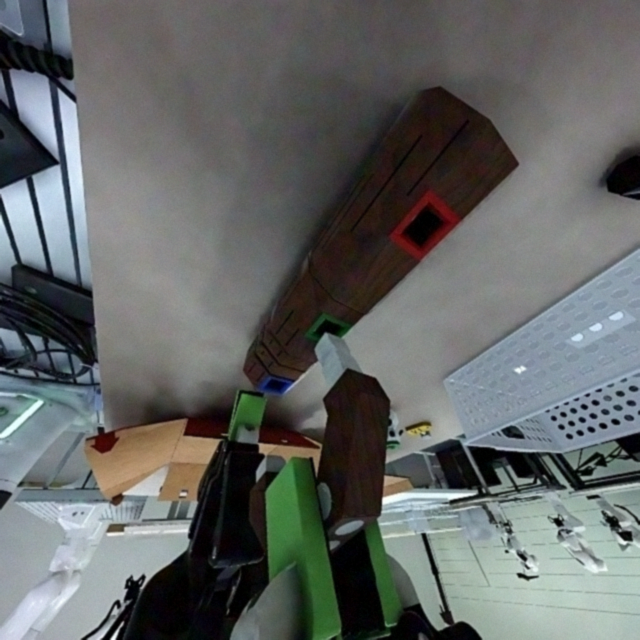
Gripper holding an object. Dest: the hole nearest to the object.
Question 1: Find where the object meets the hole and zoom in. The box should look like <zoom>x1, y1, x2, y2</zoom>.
<zoom>260, 290, 420, 450</zoom>
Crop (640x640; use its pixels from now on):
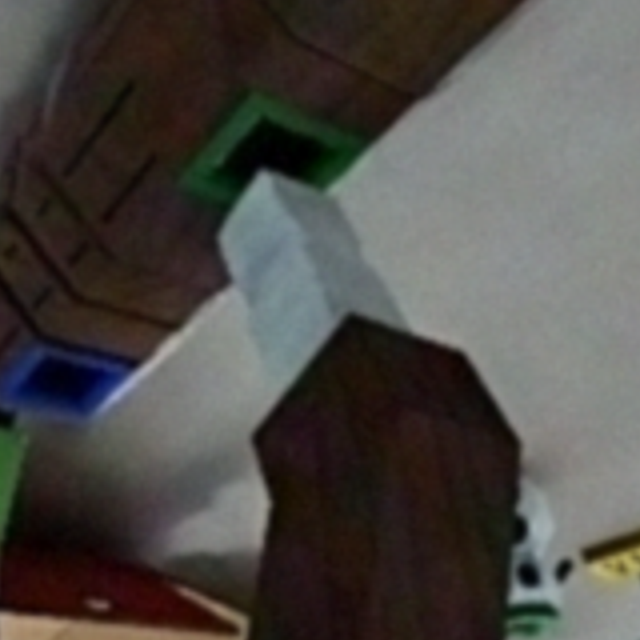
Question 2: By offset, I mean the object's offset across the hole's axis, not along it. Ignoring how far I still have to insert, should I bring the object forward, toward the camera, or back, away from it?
I should bring it back.
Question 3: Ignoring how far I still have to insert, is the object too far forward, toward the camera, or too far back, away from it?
It's too far forward.
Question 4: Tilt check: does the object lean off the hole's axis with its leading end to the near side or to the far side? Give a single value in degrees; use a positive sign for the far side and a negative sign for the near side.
12
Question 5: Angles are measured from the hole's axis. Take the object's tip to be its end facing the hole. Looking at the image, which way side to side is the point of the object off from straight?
Left
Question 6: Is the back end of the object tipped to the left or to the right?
right
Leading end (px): (269, 202)
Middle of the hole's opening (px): (272, 165)
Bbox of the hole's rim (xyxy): [207, 117, 339, 207]
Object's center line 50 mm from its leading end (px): (421, 532)
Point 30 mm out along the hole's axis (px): (297, 342)
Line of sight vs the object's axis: 39°
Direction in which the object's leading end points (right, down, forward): [-0.24, -0.50, 0.84]
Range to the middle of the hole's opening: 12.7 cm
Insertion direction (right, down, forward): [-0.07, -0.69, 0.72]
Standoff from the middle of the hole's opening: 10.4 mm
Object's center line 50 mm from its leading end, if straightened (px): (322, 605)
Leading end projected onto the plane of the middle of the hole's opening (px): (262, 148)
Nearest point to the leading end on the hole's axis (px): (280, 219)
